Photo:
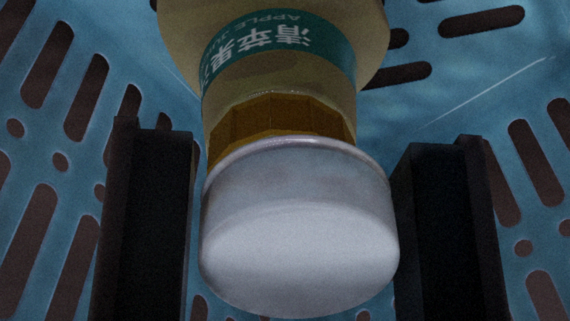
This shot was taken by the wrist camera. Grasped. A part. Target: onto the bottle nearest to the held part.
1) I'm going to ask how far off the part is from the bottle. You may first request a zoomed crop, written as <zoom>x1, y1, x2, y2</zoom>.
<zoom>150, 31, 440, 321</zoom>
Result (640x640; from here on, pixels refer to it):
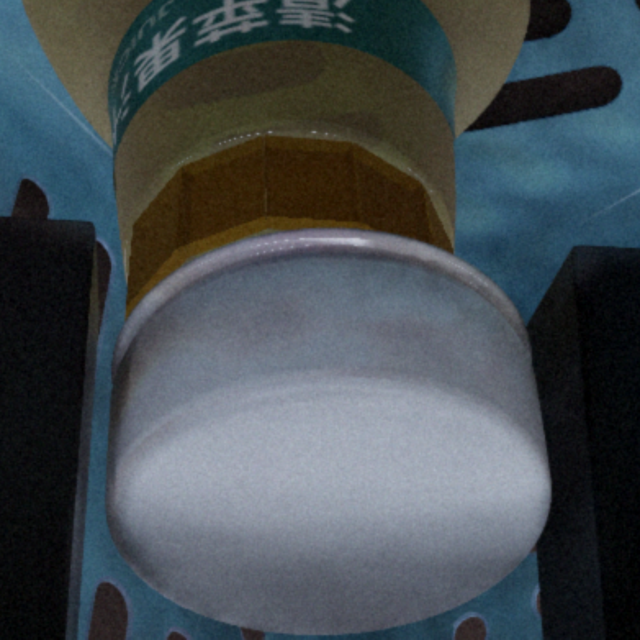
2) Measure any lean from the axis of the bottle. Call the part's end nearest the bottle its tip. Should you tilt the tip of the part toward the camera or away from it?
away
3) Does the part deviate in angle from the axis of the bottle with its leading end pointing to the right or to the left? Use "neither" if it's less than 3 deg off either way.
neither
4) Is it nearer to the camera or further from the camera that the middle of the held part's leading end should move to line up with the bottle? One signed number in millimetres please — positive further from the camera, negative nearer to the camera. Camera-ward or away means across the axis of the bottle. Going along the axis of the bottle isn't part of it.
0.0
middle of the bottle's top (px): [293, 352]
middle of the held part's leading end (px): [321, 374]
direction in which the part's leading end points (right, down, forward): [-0.03, -0.72, 0.69]
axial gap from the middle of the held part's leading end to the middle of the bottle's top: 3.2 mm
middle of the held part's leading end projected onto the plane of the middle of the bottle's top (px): [320, 350]
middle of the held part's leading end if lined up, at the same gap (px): [294, 375]
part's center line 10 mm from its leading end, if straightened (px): [326, 453]
